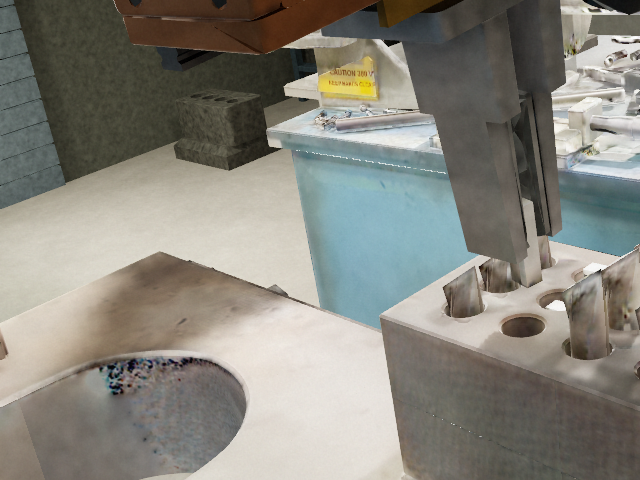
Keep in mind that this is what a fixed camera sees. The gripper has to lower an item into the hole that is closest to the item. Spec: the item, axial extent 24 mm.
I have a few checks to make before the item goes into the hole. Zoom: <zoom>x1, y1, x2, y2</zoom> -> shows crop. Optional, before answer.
<zoom>480, 230, 590, 340</zoom>
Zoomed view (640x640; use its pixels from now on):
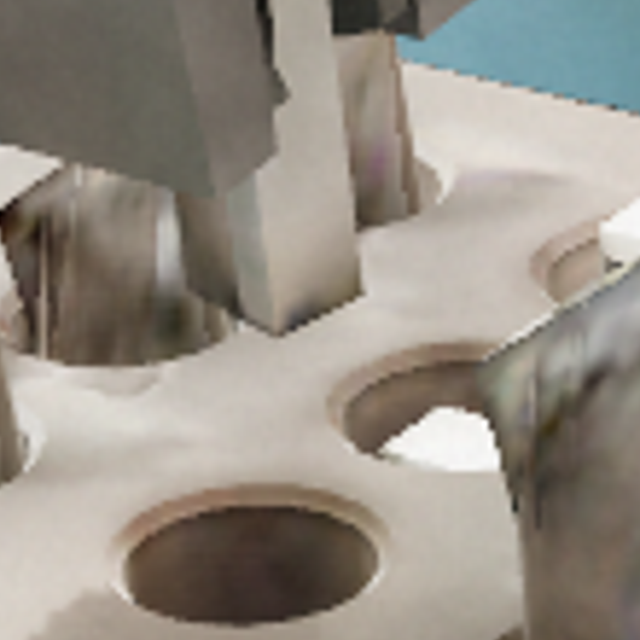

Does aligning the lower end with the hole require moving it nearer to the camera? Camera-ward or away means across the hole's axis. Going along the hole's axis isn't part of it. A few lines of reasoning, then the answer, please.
Lower end at [270, 297], hole at [248, 554]
Gap along the axis ≈ 12.1 mm
Pushed straight in, it lands at [290, 530]
Its miss has a component of 20.9 px further from the camera
Scale that way ≈ 10.58 px/mm
Offset = 20.9 / 10.58 = 2.0 mm
So: Yes

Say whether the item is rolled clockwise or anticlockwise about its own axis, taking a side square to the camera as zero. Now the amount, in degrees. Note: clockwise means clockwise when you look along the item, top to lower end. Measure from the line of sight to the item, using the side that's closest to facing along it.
Anticlockwise, 35°

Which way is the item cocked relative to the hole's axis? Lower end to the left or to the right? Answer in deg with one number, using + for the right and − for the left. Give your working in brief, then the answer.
Lower end at [270, 297]
10 mm back along its center line: [245, 109]
If it were straight, that would be at [252, 98]
The difference has a component of 8.9 px to the left
At about 22.87 px/mm, that's 8.9 / 22.87 = 0.4 mm
Its top leans asin(0.4 / 10) = 2° that way, so its lower end points to the right
So: 2

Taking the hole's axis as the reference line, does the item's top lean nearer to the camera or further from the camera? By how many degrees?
Nearer, 6°
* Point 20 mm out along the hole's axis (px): [213, 163]
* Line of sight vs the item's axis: 58°
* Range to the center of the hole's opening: 25.8 cm
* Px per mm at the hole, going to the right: 22.2
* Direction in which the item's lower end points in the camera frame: [0.21, 0.86, 0.46]
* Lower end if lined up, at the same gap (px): [227, 320]
